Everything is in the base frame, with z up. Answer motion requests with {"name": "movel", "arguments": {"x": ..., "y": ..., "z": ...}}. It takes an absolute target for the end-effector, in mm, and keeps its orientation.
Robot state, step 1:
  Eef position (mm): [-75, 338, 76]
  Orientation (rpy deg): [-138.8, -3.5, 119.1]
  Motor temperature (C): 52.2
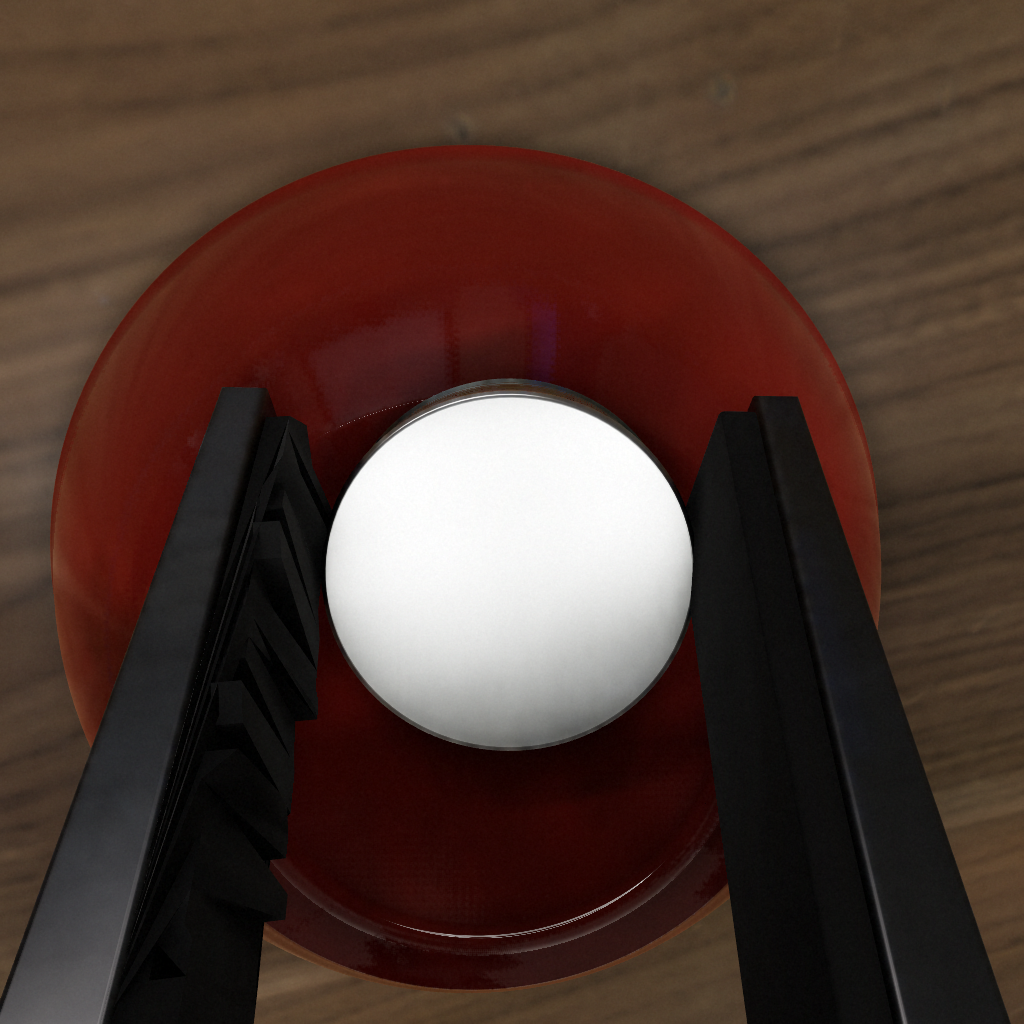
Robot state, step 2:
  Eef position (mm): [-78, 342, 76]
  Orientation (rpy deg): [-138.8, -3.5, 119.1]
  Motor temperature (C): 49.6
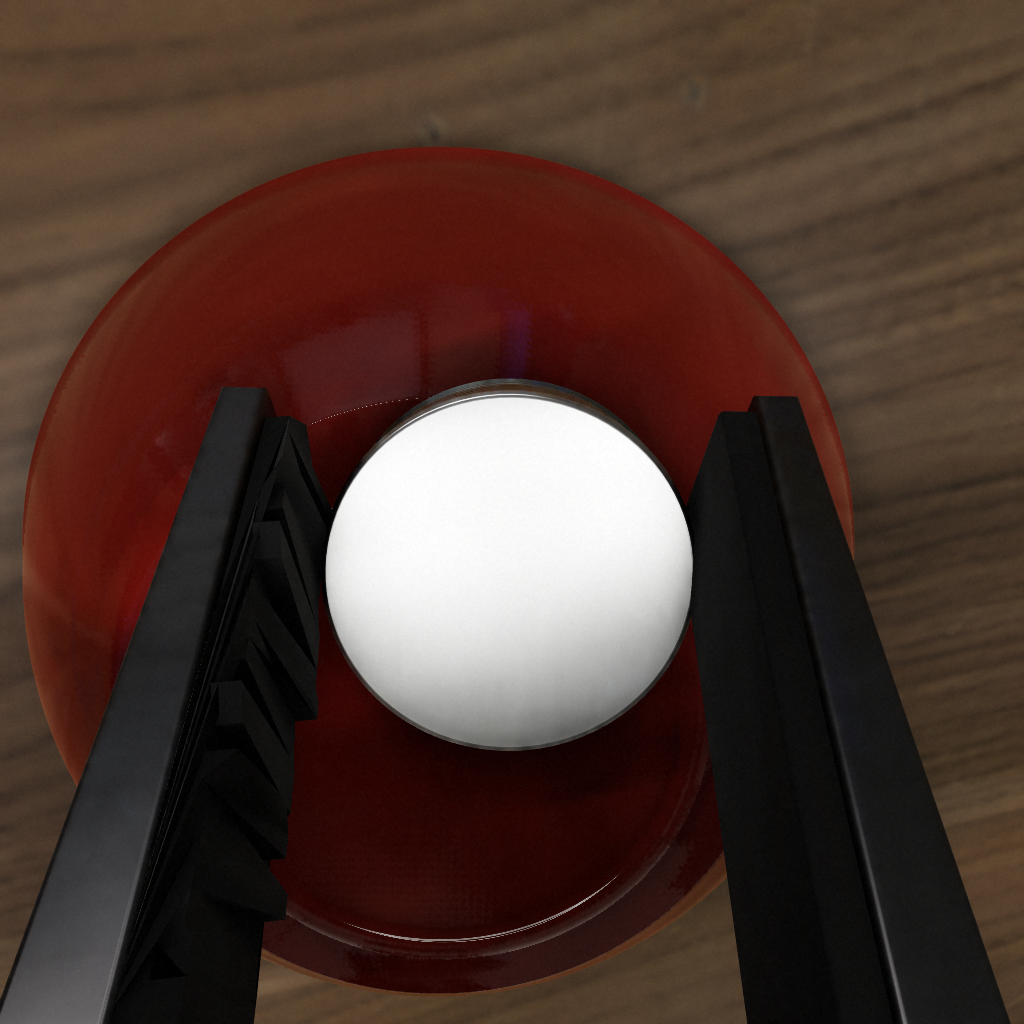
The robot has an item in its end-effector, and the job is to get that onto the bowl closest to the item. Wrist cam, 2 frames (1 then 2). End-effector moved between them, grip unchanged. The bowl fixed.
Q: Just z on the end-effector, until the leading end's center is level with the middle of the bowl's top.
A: {"name": "movel", "arguments": {"x": -78, "y": 342, "z": 72}}
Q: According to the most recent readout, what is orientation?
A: [-138.8, -3.5, 119.1]
